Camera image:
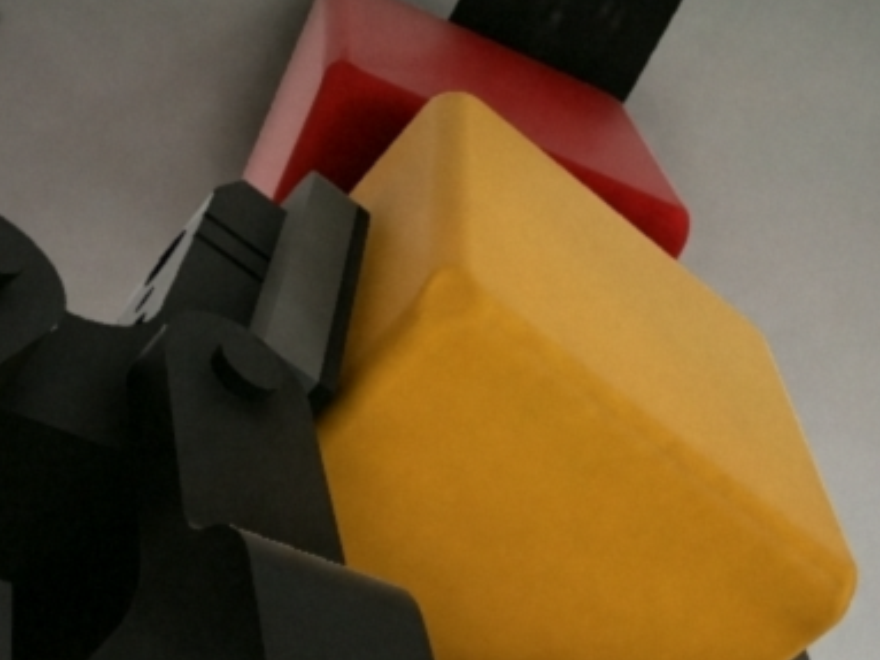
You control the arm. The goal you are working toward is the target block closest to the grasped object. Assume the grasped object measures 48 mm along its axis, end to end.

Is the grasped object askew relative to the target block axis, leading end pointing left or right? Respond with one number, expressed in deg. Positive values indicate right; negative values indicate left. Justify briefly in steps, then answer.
Leading end at (477, 354)
30 mm back along its center line: (480, 507)
If it were straight, that would be at (509, 503)
The difference has a component of 29.2 px left
At about 10.36 px/mm, that's 29.2 / 10.36 = 2.8 mm
Its back end leans asin(2.8 / 30) = 5° that way, so its leading end points right
Answer: +5

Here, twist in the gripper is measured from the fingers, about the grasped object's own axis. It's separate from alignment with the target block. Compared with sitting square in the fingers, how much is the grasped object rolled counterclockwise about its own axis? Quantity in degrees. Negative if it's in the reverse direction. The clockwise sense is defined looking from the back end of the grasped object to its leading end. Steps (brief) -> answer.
Across its leading end, its midline runs from (313, 233) to (625, 463)
Square in the fingers, that would run from (312, 233) to (625, 462)
So it's rolled about 0°
Answer: 0

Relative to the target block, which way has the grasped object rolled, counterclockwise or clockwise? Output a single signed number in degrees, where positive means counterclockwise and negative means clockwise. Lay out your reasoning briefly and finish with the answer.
Across its leading end, its midline runs from (313, 233) to (625, 463)
Matched to the target block, that would run from (286, 275) to (654, 428)
So it's rolled about 15° clockwise
Answer: -15
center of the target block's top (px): (440, 319)
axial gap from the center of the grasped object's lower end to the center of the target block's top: 9.3 mm
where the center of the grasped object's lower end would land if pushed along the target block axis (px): (469, 317)
